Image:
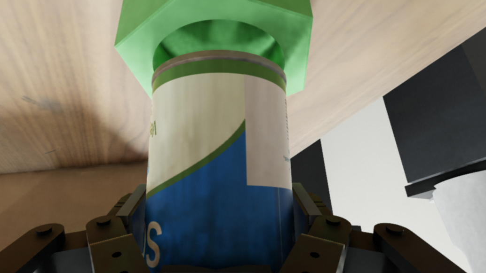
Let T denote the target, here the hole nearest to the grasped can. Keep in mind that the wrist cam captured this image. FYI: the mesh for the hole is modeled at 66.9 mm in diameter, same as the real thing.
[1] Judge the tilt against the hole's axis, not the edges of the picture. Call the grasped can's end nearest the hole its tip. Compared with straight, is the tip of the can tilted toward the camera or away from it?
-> The tip is tilted 11° toward the camera.
